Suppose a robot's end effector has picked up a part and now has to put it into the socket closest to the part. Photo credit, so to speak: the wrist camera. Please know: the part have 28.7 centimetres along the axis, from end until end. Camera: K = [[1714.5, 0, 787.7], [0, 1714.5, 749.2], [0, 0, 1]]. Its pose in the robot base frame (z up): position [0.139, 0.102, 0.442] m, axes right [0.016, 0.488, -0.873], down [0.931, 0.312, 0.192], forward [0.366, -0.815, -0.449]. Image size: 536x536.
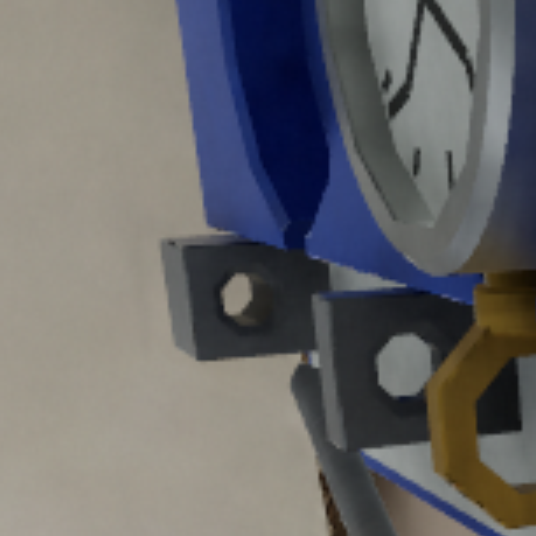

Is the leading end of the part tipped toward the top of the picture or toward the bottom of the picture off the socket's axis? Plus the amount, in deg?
Up, 17.1 degrees

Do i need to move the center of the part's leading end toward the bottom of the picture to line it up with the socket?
No

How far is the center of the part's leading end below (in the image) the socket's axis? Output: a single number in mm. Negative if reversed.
7.6

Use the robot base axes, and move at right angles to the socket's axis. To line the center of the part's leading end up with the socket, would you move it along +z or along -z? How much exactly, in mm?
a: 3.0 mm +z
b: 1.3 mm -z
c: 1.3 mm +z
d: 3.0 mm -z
a

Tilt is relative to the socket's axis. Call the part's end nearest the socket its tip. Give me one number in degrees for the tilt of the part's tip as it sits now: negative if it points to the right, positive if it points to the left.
-5.4°

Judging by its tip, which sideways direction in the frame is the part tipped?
Right

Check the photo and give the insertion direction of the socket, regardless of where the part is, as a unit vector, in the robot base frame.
[0.00, -1.00, 0.00]

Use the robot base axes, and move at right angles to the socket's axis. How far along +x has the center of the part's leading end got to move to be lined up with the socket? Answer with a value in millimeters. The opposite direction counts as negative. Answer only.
-7.7
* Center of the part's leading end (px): [303, 368]
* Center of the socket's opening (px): [250, 300]
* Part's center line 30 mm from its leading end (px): [348, 476]
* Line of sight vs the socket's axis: 13.6 degrees
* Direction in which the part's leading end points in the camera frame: [-0.38, -0.59, 0.71]

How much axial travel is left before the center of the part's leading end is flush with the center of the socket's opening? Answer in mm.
Hard to tell from nearly end-on: about 1 to 27 mm. A side view would help.
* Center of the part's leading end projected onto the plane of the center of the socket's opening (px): [279, 356]
